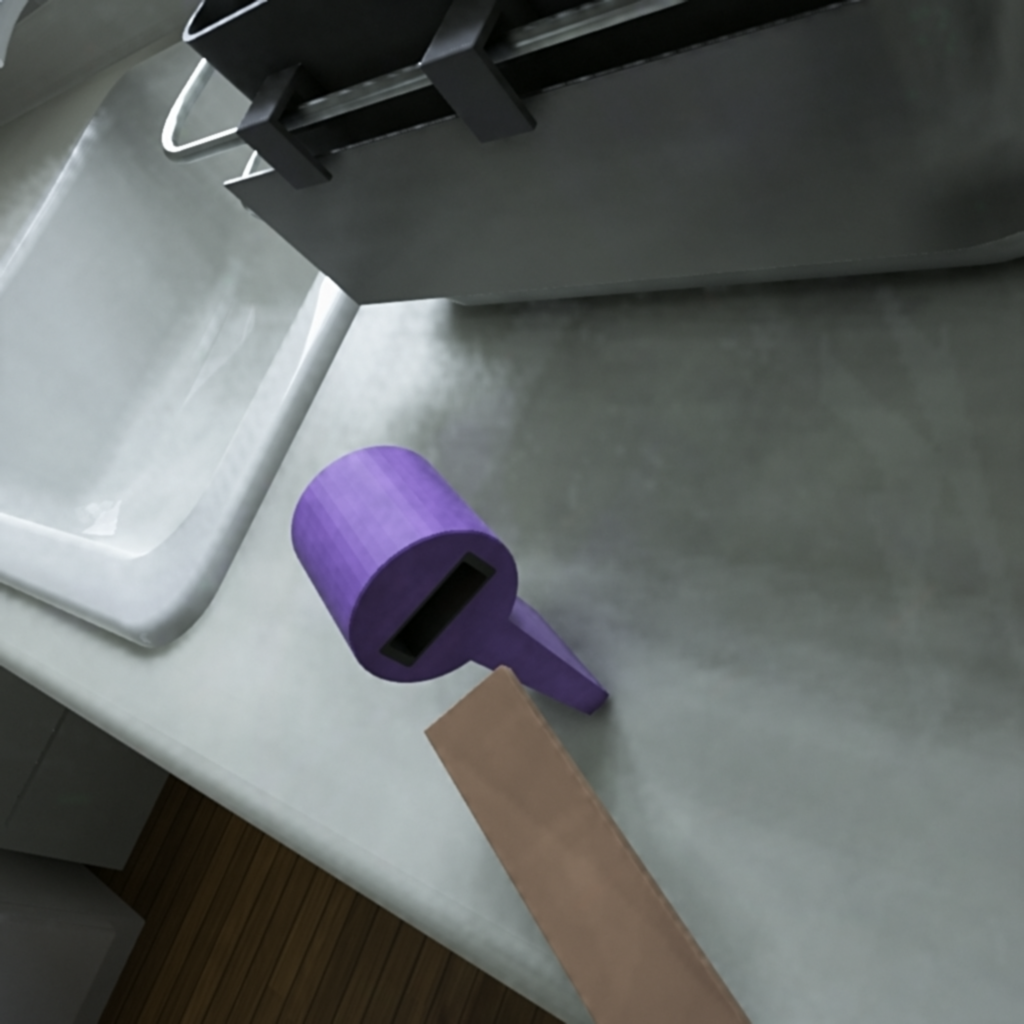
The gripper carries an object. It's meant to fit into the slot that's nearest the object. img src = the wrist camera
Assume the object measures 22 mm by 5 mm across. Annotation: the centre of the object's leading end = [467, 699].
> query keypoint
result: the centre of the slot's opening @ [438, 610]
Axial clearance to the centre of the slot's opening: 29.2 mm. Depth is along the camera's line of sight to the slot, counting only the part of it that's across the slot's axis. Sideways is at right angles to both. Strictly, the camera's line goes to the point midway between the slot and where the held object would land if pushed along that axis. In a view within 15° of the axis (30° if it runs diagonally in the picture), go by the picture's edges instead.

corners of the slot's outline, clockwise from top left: [463, 560], [488, 577], [414, 658], [387, 645]
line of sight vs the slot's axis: 46°
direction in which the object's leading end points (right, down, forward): [-0.53, -0.69, 0.50]
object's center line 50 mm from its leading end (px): [606, 919]
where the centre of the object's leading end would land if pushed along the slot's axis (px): [410, 617]
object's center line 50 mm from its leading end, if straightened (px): [600, 893]
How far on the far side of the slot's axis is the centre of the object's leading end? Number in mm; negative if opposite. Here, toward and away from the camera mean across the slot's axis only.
-3.5
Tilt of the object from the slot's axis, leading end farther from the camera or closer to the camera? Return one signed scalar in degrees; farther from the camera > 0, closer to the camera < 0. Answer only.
-17
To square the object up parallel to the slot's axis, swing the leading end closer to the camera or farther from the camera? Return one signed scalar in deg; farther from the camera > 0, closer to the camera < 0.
17
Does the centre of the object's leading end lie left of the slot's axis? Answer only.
yes
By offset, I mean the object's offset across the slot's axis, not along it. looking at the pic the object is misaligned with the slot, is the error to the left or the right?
to the left
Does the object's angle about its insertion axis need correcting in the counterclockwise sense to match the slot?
Yes.
